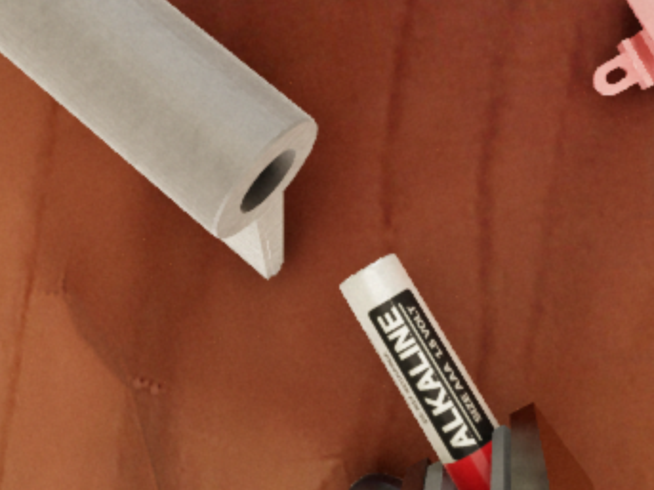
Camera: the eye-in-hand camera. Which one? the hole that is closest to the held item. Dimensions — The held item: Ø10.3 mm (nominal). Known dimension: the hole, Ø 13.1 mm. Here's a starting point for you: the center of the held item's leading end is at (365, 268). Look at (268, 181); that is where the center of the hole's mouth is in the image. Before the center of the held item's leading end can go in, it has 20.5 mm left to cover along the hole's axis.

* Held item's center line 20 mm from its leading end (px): (432, 380)
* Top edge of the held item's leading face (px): (393, 251)
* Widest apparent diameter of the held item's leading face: 65 px
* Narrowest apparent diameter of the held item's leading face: 4 px
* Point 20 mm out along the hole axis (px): (365, 261)
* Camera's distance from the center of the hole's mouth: 10.9 cm
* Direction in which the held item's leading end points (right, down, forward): [-0.51, -0.85, 0.15]
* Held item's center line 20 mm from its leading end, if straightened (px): (465, 351)
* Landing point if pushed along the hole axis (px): (269, 187)
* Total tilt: 19°
